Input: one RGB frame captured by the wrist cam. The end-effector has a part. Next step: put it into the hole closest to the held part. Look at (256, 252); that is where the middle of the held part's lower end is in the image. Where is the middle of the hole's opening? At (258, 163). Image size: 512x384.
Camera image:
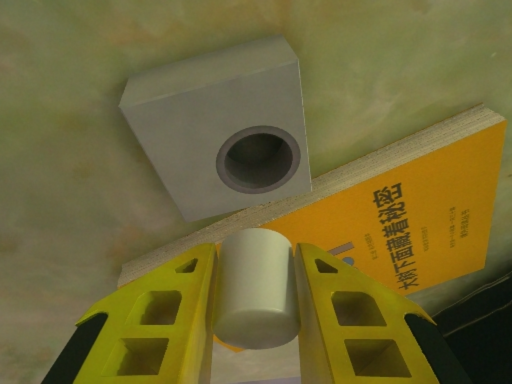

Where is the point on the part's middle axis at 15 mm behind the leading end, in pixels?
(256, 294)
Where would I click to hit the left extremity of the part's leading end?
(220, 256)
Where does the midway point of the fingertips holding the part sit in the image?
(256, 252)
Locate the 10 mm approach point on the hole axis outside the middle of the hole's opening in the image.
(263, 180)
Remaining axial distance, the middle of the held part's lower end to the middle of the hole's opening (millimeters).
29.6 mm
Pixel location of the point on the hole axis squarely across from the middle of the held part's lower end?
(274, 223)
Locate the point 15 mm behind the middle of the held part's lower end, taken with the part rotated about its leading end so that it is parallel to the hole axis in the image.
(263, 294)
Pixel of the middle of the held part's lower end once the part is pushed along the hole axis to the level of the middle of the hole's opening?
(244, 191)
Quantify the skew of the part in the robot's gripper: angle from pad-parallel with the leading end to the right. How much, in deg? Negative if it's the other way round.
0
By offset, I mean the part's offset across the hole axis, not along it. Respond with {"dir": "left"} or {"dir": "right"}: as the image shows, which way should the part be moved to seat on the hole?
{"dir": "right"}
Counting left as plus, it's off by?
7.5 mm
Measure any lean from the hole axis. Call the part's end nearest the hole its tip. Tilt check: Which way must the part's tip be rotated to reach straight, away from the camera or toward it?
The tip must be rotated 4° toward the camera.
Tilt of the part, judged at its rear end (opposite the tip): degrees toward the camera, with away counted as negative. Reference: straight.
4°
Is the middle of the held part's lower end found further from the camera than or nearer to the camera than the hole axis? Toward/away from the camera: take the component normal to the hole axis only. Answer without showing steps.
further
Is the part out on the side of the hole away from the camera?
Yes
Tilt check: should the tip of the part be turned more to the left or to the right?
left
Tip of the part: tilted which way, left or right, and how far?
8° to the right
